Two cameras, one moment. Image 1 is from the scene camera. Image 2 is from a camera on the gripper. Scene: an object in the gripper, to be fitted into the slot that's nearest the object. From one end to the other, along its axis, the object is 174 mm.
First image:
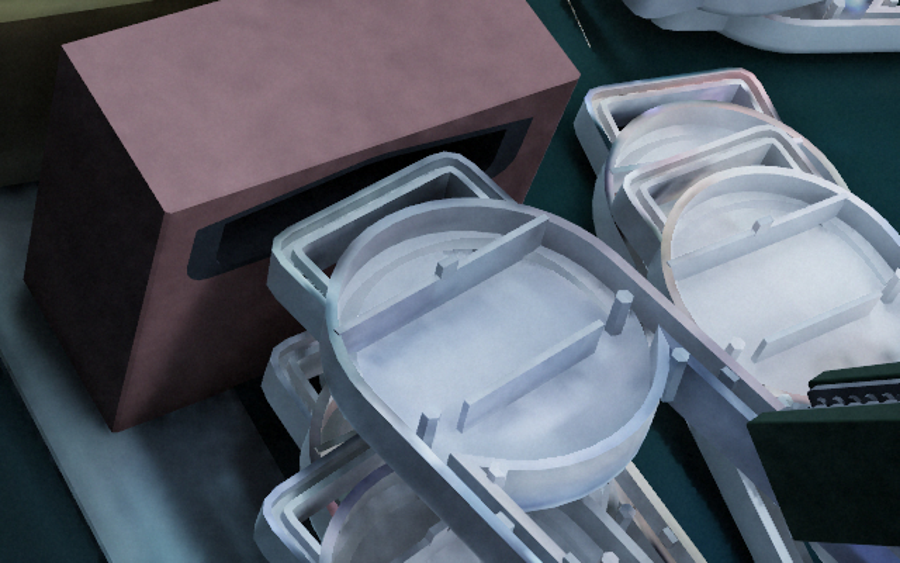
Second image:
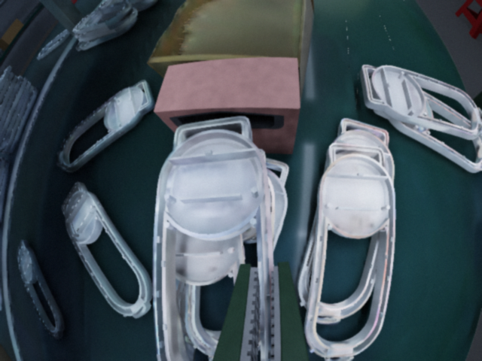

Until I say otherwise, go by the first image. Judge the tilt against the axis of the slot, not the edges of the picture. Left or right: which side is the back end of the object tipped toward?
Right

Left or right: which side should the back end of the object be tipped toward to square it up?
Left

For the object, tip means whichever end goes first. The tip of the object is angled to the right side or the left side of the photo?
It is angled to the left side.

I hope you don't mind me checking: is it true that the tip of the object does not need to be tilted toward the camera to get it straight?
No

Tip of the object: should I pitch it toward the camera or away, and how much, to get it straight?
Toward, 2.0°

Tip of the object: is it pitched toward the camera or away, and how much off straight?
Away, 2.0°

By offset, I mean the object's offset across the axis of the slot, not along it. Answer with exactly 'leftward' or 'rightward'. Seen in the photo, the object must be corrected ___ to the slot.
rightward

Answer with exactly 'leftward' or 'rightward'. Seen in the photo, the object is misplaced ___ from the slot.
leftward

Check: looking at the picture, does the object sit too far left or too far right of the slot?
Too far left

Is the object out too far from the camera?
No

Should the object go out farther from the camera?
Yes

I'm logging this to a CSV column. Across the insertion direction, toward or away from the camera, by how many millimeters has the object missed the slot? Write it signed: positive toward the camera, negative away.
6.2
